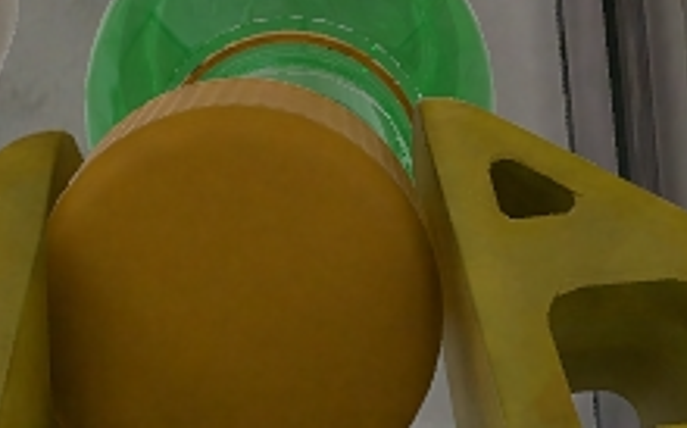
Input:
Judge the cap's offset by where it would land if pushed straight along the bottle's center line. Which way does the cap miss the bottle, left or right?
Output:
left
